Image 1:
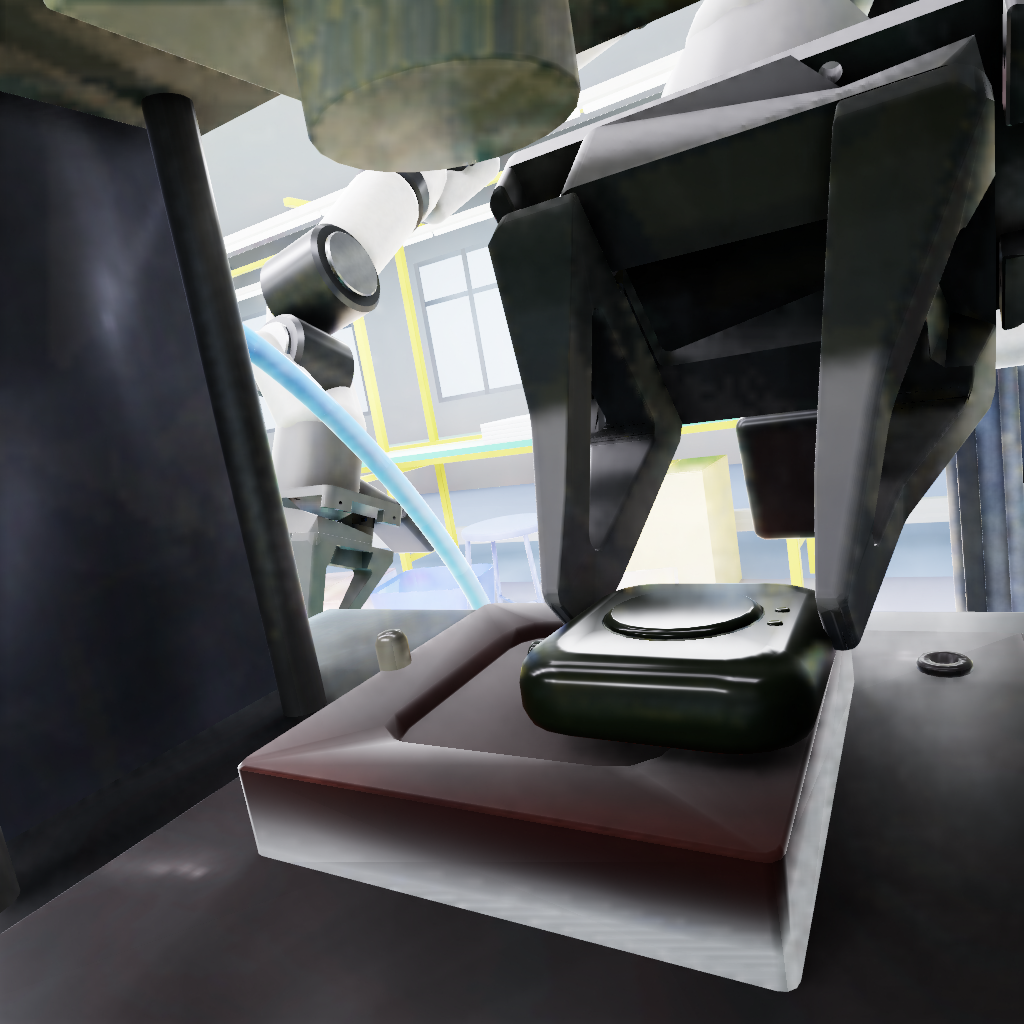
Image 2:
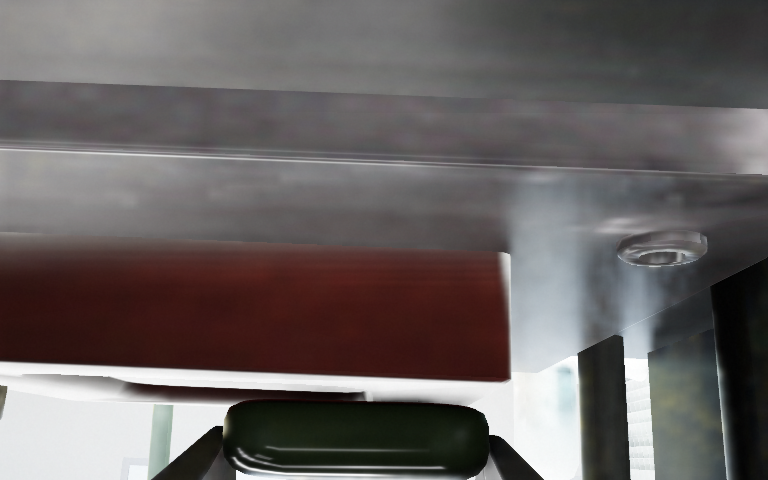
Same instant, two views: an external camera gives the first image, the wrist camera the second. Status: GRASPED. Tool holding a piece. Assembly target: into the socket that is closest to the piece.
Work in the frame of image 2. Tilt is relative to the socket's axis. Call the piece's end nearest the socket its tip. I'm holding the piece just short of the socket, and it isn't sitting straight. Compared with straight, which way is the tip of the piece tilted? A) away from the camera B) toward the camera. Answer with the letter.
A

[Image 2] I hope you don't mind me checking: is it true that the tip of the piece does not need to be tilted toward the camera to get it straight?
No

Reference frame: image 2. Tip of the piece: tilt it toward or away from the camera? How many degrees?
Toward, 2.7°

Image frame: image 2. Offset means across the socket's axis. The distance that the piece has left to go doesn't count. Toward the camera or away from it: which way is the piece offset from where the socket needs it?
Away

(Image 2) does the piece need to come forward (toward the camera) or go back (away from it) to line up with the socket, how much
forward, 1.7 mm

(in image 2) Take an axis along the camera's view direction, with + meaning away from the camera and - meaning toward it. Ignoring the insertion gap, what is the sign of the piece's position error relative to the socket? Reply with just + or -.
+

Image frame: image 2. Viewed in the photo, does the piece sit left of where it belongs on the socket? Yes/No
No

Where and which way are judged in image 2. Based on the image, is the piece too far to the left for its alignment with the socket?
No

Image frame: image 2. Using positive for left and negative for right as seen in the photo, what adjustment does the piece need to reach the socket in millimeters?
+22.2 mm
